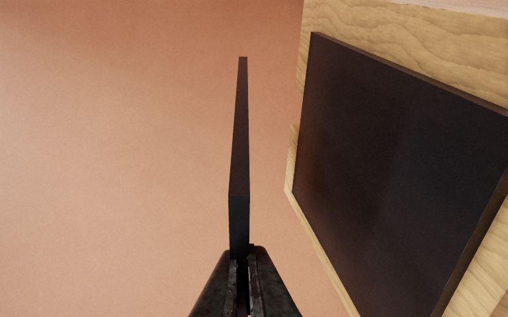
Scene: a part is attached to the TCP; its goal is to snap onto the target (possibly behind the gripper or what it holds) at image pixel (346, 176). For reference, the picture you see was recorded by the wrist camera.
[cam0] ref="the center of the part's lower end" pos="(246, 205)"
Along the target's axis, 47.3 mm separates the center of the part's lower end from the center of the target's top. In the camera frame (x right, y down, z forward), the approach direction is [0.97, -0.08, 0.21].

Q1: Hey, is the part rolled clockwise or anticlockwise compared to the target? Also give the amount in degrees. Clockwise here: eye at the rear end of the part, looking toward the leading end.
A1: Clockwise, 1 degree
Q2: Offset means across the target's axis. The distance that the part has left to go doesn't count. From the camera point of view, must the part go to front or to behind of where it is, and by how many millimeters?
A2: To front, 14.1 mm
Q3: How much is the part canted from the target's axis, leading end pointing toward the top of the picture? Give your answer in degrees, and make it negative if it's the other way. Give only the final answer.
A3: -6
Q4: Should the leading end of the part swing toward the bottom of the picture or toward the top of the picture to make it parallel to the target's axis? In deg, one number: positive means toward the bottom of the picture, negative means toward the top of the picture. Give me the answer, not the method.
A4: -6
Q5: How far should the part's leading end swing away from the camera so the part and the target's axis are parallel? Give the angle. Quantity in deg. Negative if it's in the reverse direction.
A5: 10
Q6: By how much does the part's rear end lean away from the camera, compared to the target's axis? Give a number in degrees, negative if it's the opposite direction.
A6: 10
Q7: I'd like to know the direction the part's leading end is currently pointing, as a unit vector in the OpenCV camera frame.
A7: [1.00, 0.01, 0.03]
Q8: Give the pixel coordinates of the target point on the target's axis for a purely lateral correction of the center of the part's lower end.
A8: (250, 186)
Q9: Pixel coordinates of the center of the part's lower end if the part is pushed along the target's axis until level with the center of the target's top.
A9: (335, 195)
